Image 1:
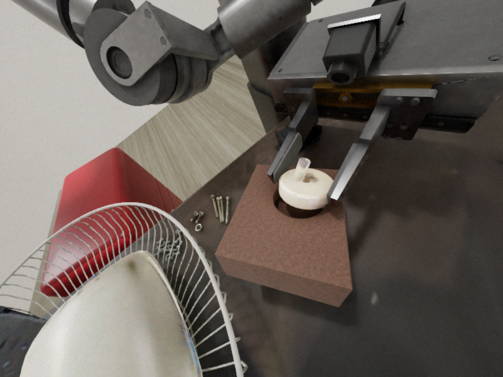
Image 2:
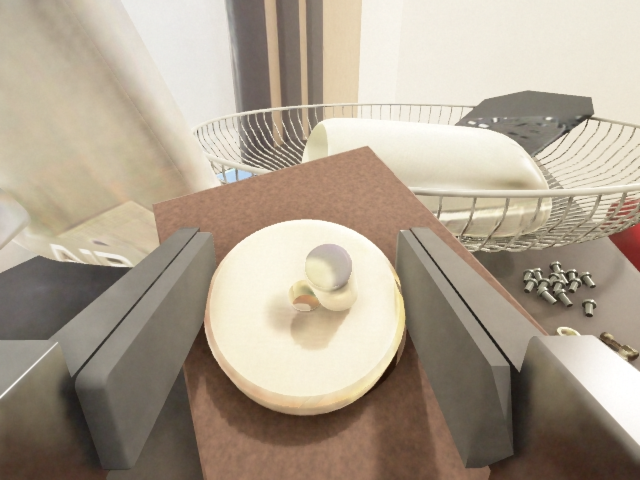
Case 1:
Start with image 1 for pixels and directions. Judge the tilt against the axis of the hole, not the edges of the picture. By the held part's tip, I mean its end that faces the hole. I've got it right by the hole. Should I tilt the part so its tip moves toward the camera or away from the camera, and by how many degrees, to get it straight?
Tip away from the camera, 6°
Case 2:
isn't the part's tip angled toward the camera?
yes
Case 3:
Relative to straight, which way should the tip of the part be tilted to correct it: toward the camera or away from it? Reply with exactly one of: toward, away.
away
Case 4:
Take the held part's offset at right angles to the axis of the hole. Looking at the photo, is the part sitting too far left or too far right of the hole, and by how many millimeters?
Too far right, 4.4 mm
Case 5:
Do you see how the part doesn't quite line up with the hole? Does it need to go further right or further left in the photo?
It needs to go further left.
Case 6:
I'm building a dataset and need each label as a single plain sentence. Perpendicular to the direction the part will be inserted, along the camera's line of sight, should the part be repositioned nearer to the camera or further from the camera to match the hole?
It should be repositioned nearer to the camera.
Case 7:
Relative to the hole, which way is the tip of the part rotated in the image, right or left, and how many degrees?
Left, 2 degrees
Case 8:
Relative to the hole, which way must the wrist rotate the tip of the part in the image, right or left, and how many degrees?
Right, 2 degrees
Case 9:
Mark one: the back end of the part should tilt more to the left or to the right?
left
